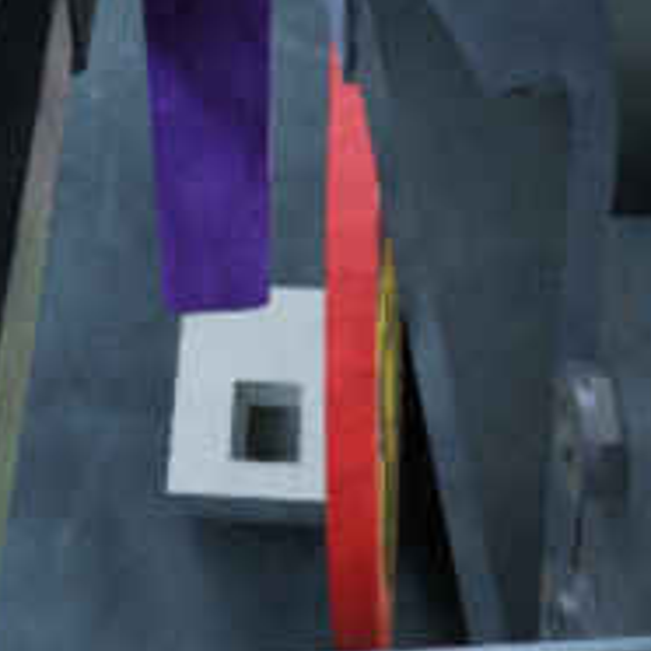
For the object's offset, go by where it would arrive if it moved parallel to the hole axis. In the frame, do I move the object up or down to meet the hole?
up
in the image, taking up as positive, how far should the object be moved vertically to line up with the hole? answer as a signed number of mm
+5.5 mm
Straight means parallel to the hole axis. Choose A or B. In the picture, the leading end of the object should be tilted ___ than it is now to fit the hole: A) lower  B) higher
B
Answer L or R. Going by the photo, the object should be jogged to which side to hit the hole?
L
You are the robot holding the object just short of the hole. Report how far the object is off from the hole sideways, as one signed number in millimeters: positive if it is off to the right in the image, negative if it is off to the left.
+6.8 mm
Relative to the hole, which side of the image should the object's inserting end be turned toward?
Right
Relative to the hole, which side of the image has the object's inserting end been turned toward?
Left
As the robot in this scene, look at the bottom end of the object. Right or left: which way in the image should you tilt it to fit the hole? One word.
right
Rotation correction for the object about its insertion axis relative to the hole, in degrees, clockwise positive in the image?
+8
